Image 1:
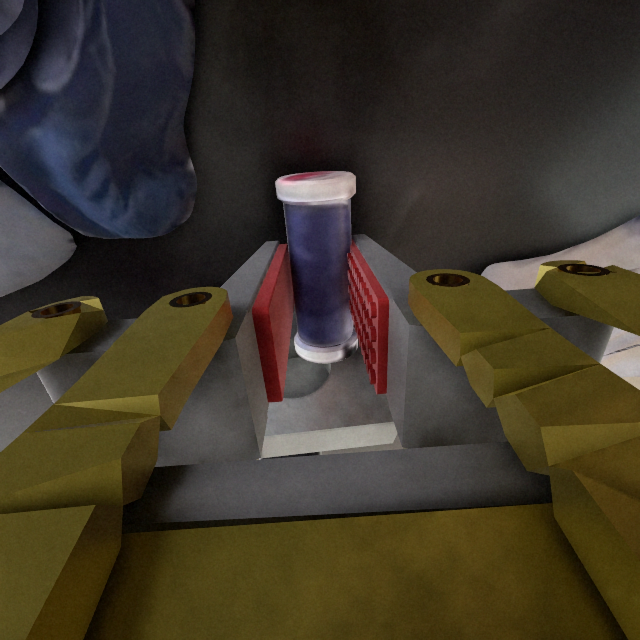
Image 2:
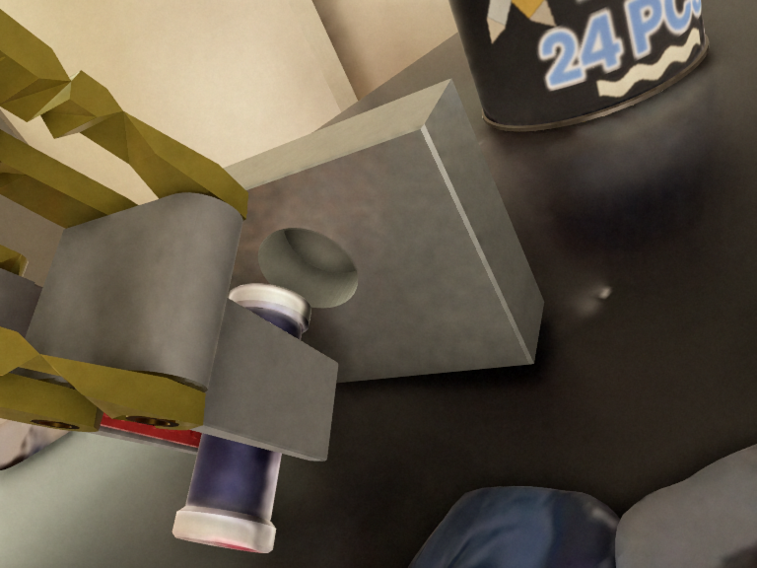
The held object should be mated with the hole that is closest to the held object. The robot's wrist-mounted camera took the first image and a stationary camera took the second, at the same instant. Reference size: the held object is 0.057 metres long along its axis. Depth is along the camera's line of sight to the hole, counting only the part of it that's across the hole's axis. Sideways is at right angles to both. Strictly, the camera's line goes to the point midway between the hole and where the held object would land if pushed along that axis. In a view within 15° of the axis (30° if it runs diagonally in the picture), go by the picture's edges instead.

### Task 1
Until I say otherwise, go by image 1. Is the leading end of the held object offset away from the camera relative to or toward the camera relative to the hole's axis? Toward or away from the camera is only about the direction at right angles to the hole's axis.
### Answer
Away
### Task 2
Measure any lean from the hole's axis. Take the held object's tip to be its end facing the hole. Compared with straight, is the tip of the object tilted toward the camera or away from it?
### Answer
The tip is tilted 21° toward the camera.
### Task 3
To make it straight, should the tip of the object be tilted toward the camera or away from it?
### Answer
The tip should be tilted 21° away from the camera.
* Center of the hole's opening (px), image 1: (293, 366)
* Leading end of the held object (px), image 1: (326, 346)
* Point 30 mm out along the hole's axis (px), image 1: (282, 317)
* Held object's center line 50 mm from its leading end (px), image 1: (317, 205)
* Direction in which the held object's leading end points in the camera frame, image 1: [0.06, 0.85, 0.53]
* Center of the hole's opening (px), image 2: (306, 270)
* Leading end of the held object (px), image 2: (270, 301)
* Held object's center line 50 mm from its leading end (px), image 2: (214, 504)
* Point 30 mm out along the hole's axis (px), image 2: (249, 356)
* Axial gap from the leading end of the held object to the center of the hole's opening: 0.004 m
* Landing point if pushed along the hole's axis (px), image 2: (277, 291)
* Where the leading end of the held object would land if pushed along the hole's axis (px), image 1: (326, 353)
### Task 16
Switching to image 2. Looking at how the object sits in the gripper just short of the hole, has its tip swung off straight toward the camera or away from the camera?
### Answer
Its tip has swung 12° toward the camera.
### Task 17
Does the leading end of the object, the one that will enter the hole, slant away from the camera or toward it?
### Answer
toward
